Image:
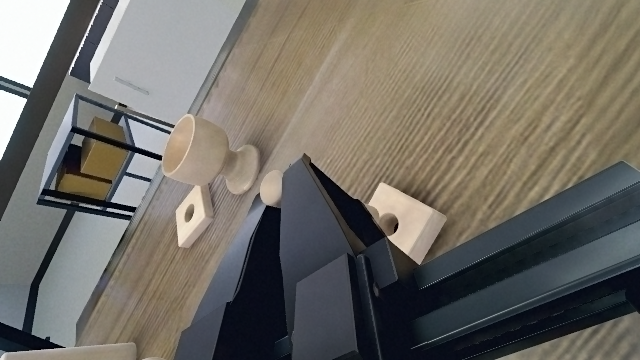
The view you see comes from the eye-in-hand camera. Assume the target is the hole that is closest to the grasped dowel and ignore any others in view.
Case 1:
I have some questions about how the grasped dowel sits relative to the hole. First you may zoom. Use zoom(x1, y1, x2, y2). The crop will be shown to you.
zoom(330, 160, 430, 260)
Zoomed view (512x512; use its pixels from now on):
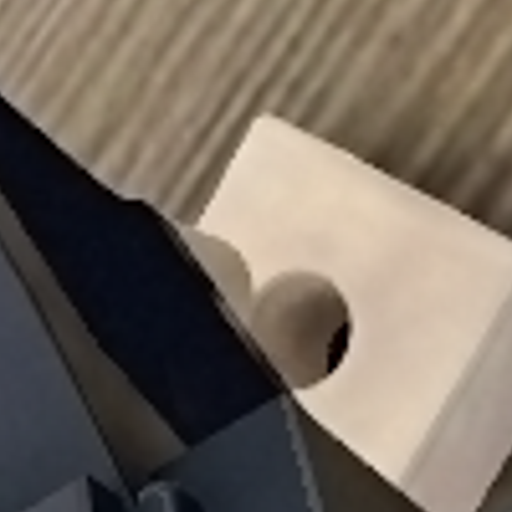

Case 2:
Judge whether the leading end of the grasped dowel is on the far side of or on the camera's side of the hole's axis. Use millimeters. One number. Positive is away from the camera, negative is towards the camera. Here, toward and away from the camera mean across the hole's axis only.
-4.1

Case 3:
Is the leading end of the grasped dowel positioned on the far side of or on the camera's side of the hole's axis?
Camera's side

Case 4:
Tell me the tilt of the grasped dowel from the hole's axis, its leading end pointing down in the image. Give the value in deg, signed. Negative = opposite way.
-1
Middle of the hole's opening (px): (293, 328)
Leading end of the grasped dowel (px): (198, 296)
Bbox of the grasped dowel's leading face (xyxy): [145, 235, 255, 358]
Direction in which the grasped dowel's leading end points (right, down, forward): [0.61, 0.25, 0.75]
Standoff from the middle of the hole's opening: 20.4 mm
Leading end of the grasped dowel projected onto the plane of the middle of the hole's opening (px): (334, 346)
